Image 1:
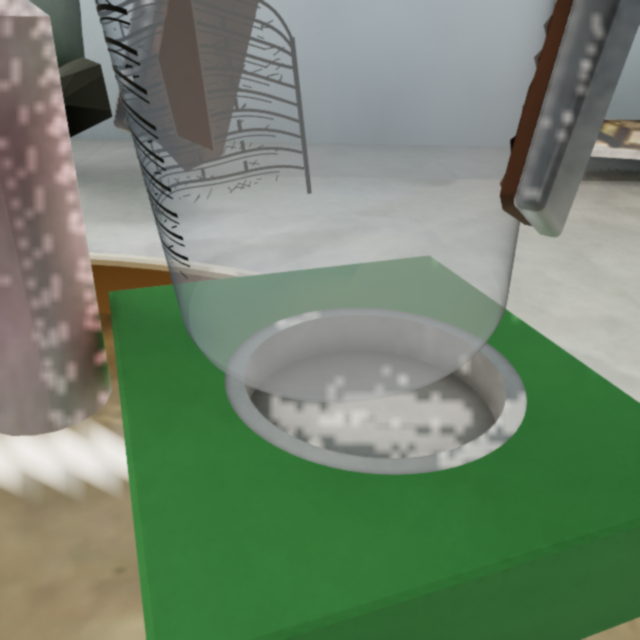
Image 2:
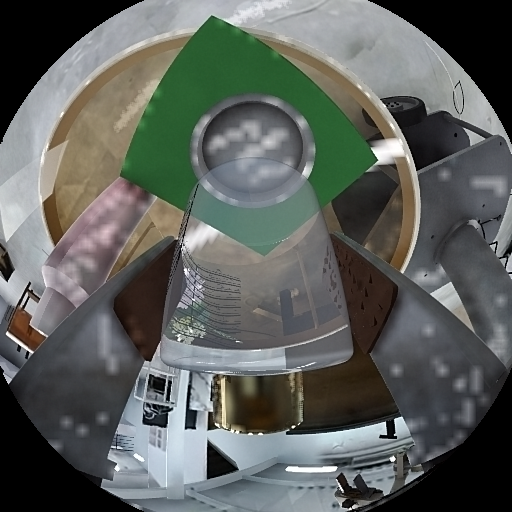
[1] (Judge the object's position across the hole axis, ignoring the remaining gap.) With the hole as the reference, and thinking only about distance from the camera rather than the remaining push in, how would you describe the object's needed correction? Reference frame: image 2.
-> Closer to the camera
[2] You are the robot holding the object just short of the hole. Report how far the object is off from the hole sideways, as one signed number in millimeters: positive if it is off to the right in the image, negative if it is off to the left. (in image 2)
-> +1 mm
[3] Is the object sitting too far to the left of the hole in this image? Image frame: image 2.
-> No
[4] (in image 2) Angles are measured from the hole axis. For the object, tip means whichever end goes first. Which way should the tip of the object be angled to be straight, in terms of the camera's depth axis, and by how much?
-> Away from the camera, 12°
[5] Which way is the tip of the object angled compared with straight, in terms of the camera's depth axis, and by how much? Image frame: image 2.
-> Toward the camera, 12°
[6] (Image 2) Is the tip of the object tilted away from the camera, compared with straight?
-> No
